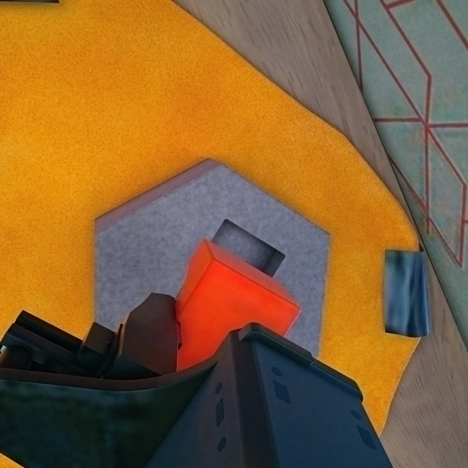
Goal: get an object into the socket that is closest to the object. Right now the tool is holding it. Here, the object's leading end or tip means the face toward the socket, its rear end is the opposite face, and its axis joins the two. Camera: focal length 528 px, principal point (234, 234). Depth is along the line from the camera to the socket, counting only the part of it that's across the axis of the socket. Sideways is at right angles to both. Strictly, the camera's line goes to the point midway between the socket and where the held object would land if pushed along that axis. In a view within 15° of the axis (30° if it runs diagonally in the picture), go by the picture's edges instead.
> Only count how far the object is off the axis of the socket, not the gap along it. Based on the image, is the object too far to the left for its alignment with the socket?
Yes
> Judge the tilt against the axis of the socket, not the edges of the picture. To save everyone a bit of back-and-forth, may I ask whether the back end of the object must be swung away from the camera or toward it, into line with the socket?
Away
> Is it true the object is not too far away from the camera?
Yes
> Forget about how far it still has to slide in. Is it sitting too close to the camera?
Yes
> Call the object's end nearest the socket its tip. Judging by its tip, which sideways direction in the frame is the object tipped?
Right
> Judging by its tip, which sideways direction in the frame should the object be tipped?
Left
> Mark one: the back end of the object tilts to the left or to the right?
left
